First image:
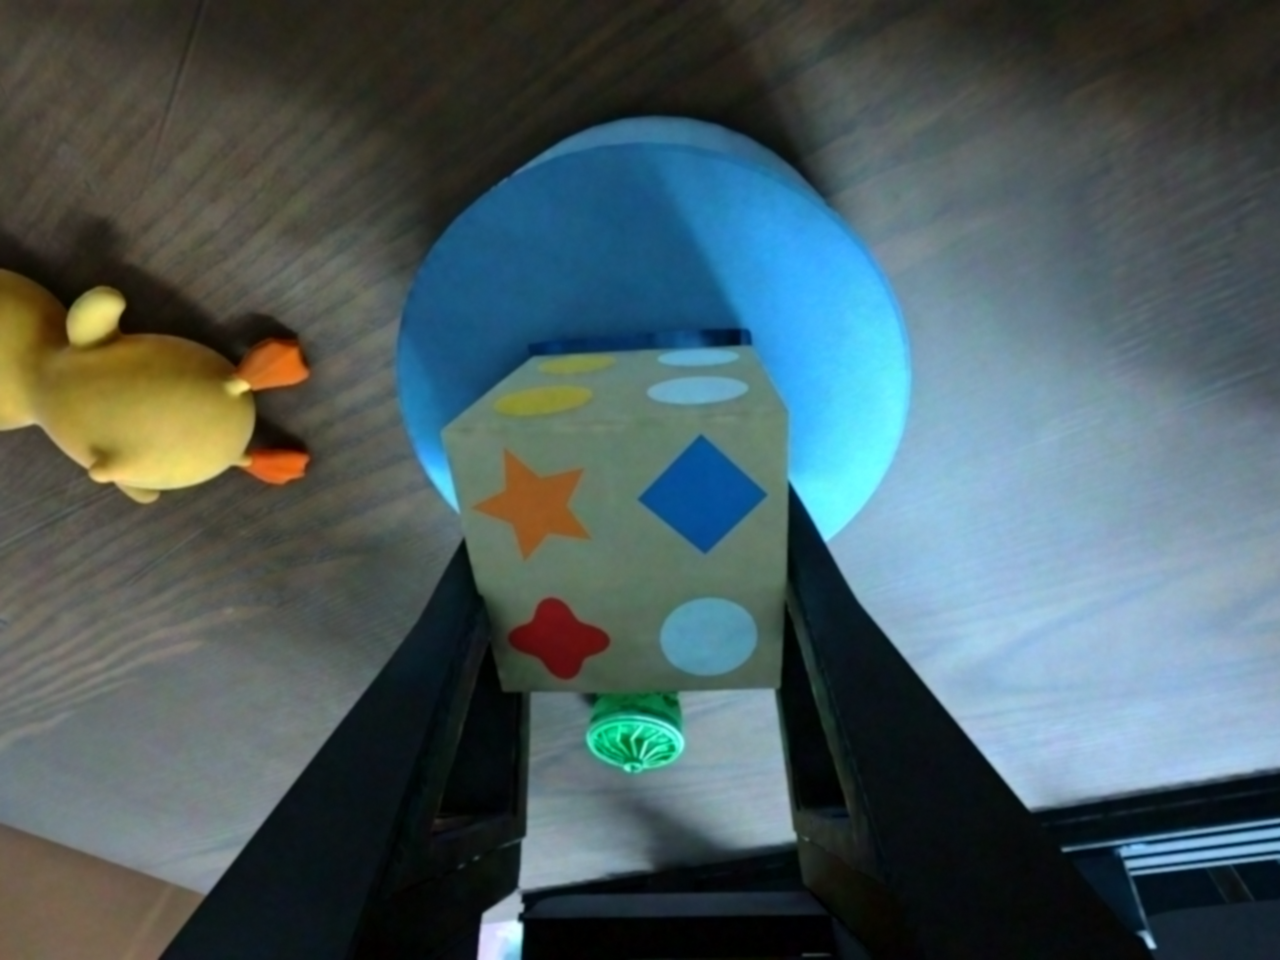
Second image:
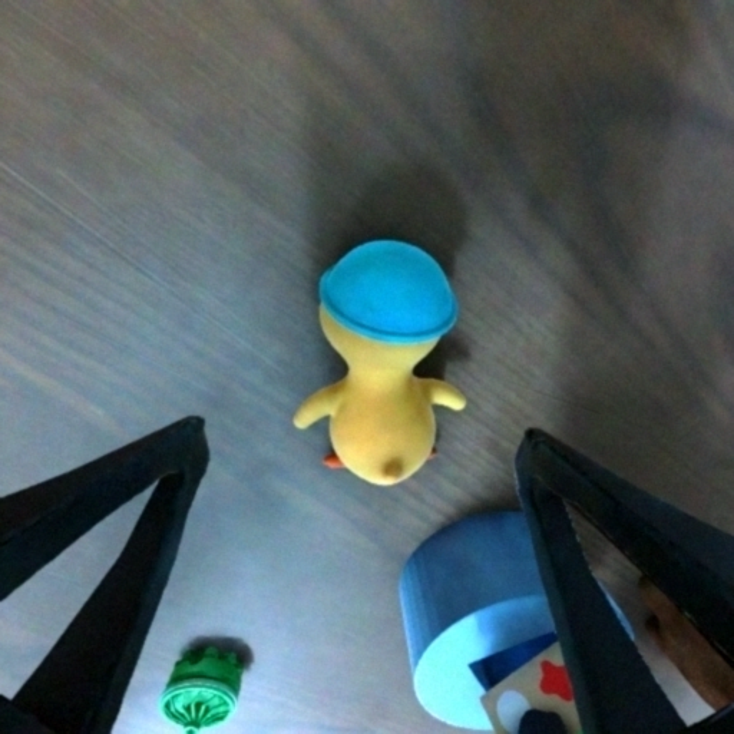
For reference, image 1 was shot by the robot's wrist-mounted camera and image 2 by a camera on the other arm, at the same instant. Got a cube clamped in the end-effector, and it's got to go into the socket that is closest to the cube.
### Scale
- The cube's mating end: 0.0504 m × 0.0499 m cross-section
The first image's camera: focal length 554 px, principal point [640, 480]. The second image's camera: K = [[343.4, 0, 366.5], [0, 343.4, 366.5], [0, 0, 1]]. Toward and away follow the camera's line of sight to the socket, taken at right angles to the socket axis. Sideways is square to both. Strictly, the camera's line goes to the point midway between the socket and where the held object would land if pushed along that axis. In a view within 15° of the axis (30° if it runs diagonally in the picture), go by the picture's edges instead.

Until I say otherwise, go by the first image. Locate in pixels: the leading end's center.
[646, 453]

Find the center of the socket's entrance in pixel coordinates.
[646, 432]

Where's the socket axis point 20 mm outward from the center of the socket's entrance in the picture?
[641, 481]

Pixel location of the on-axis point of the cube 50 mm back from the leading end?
[627, 573]

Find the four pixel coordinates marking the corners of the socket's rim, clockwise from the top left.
[525, 339], [754, 326], [747, 508], [563, 512]

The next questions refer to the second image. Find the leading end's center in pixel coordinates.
[529, 689]

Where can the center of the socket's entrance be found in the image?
[524, 671]

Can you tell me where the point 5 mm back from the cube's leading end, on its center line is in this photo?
[536, 700]

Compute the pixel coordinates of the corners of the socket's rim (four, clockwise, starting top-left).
[465, 663], [556, 629], [579, 677], [496, 707]

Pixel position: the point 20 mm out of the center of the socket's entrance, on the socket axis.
[544, 718]

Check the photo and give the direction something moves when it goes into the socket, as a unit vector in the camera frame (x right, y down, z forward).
[-0.07, -0.37, 0.93]

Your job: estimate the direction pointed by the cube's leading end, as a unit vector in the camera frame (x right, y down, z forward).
[-0.27, -0.27, 0.92]

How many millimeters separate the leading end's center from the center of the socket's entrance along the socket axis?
7.7 mm

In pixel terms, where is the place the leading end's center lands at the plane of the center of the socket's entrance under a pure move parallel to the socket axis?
[522, 671]

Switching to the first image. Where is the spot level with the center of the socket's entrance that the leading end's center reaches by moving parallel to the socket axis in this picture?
[647, 435]

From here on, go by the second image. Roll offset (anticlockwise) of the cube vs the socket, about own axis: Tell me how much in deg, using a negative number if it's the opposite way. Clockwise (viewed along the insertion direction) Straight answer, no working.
-1

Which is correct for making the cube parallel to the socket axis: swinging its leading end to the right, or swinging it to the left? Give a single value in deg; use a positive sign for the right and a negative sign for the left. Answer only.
13
